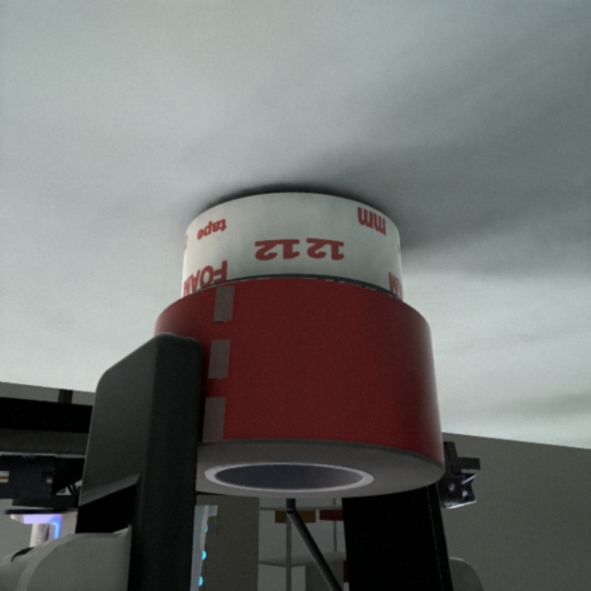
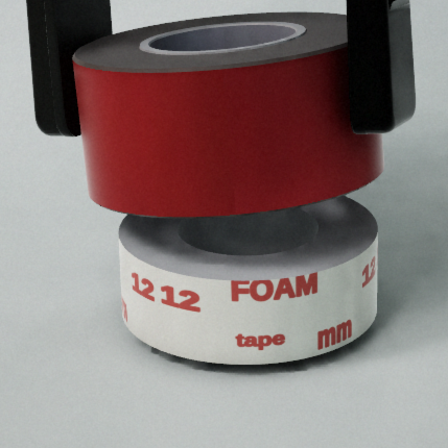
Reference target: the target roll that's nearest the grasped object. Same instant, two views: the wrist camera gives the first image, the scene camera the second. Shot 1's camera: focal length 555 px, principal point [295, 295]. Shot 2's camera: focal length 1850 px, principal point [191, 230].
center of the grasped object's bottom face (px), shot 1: [291, 342]
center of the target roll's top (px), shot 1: [292, 313]
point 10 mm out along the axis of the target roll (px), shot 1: [292, 361]
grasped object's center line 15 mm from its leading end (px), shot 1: [290, 418]
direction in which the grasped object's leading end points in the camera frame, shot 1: [0.02, -0.89, 0.46]
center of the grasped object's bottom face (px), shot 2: [234, 178]
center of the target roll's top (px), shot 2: [247, 227]
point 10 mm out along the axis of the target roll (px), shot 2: [247, 174]
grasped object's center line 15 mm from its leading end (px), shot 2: [227, 96]
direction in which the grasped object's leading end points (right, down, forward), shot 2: [0.10, 0.96, 0.26]
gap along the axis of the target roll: 7 mm
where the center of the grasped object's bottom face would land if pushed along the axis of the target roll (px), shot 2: [235, 217]
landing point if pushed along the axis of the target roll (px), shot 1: [291, 305]
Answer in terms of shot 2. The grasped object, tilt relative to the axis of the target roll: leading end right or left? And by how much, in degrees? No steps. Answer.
4° right
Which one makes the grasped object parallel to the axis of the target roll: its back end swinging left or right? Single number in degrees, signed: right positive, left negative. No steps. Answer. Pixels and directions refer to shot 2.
+4
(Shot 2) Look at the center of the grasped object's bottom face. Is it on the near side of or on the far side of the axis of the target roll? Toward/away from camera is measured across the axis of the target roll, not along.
far side
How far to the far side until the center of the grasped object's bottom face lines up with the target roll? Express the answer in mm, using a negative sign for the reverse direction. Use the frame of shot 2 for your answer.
-5
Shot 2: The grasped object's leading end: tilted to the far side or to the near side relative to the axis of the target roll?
near side
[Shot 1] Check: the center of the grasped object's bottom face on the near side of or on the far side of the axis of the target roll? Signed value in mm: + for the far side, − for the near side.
-5
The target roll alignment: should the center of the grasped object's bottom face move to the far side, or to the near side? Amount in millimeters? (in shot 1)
5 mm to the far side
